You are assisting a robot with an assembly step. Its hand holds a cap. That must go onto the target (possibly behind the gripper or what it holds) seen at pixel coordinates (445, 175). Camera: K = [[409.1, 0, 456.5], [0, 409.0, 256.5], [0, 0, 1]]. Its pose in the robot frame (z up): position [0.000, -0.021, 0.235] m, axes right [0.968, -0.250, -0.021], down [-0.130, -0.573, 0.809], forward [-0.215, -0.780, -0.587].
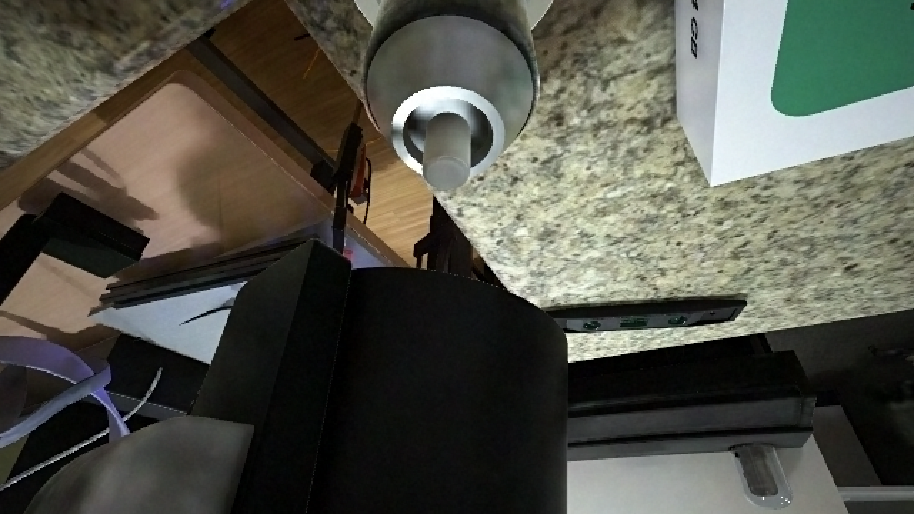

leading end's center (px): [434, 336]
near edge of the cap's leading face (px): [436, 268]
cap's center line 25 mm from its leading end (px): [407, 477]
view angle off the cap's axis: 68°
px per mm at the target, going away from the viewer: 3.1
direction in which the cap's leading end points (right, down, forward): [0.15, -0.82, 0.55]
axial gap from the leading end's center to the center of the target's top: 39.9 mm
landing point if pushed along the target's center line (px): [442, 192]
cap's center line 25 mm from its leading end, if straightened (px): [426, 478]
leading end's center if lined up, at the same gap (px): [437, 322]

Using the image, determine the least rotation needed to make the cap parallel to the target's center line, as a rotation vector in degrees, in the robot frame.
[0, 8, 0]

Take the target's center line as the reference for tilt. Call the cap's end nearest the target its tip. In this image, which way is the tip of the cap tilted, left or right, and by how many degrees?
Right, 7 degrees

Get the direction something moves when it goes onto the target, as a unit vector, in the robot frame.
[0.00, 0.00, -1.00]

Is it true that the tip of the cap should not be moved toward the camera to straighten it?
Yes

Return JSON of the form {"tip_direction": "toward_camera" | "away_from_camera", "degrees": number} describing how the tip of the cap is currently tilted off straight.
{"tip_direction": "toward_camera", "degrees": 2}

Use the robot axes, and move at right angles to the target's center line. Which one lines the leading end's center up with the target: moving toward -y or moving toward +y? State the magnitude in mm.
+y, 5.7 mm

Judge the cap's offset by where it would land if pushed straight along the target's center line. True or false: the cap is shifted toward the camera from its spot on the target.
False

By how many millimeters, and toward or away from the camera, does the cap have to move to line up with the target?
6.2 mm toward the camera.

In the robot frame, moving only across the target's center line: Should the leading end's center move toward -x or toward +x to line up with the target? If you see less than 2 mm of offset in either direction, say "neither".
+x
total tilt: 8°
